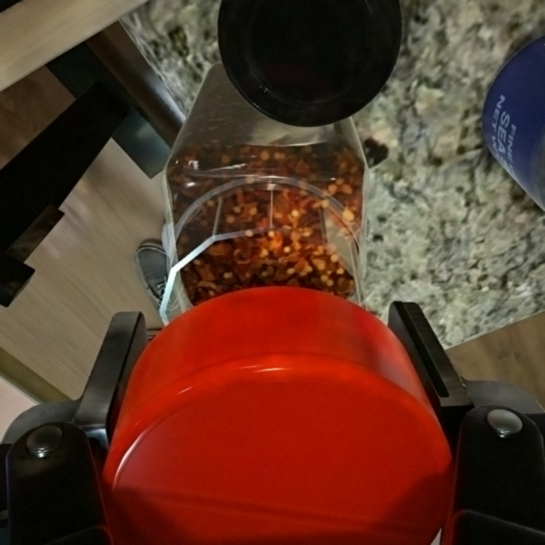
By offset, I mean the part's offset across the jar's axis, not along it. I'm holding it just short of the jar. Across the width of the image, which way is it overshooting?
To the right.
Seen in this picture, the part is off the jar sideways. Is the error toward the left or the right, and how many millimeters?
Toward the right, 2.3 mm
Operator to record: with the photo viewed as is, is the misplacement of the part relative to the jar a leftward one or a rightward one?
Rightward
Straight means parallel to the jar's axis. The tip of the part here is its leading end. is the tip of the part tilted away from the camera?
yes
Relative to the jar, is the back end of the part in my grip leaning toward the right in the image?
Yes
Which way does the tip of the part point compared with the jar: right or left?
Left
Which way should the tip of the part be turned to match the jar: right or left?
Right
